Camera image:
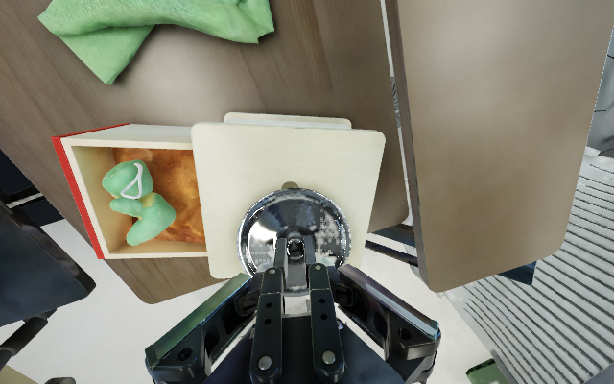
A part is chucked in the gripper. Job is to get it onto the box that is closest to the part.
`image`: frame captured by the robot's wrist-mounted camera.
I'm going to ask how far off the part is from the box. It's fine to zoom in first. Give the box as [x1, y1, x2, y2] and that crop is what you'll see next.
[90, 14, 460, 384]
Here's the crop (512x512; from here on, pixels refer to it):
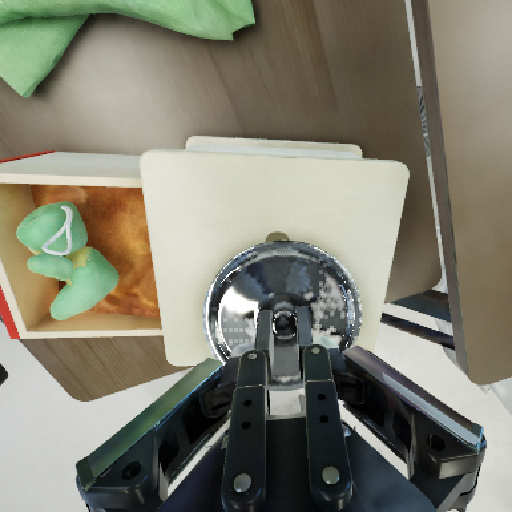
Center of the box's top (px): [277, 275]
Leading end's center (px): [283, 317]
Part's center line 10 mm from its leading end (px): [284, 324]
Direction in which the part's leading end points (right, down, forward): [-0.09, -0.17, 0.98]
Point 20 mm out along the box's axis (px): [279, 292]
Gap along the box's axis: 15 mm
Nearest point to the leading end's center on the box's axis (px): [278, 287]
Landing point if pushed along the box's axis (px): [282, 304]
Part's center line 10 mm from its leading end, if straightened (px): [285, 327]
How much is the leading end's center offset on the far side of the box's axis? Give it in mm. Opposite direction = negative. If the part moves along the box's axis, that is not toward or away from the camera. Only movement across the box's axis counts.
22
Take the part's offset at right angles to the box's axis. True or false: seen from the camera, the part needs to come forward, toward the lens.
True
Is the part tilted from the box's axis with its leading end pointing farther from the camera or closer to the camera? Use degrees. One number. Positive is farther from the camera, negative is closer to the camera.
14
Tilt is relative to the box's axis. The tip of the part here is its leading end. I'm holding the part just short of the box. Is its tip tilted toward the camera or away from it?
Away from the camera.
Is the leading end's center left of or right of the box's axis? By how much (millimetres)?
Right, 1 mm
